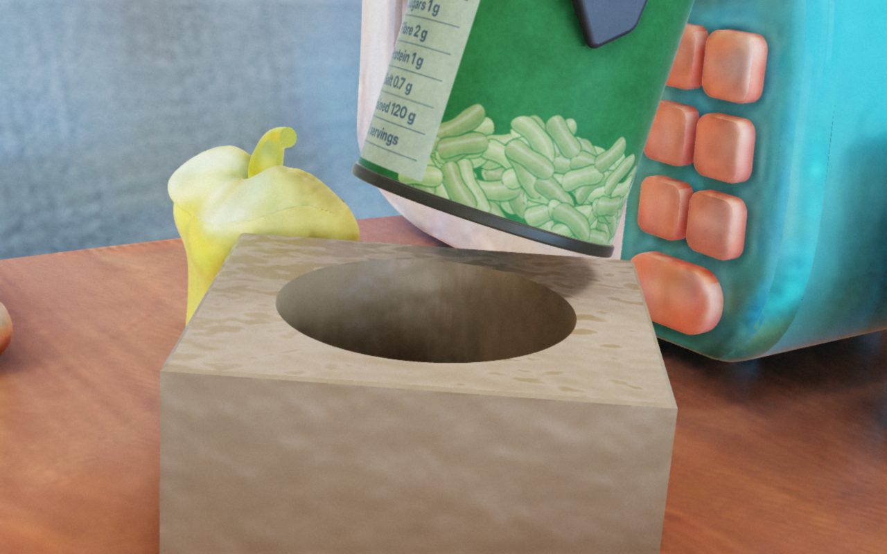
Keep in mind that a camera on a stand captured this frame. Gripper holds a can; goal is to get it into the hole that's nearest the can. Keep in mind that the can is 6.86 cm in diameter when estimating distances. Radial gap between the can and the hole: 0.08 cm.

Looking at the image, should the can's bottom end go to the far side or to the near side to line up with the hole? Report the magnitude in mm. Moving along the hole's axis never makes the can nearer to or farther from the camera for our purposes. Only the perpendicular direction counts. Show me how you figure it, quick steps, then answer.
Lower end at (481, 214), hole at (426, 306)
Gap along the axis ≈ 14.1 mm
Pushed straight in, it lands at (477, 267)
Its miss has a component of 42.0 px to the far side
Scale that way ≈ 1.32 px/mm
Offset = 42.0 / 1.32 = 31.8 mm
Answer: Near side, 31.8 mm

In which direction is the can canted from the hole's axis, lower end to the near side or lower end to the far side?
Near side
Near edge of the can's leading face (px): (489, 227)
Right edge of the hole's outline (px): (576, 316)
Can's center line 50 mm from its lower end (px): (543, 22)
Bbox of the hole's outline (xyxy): [276, 259, 576, 362]
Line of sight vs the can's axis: 86°
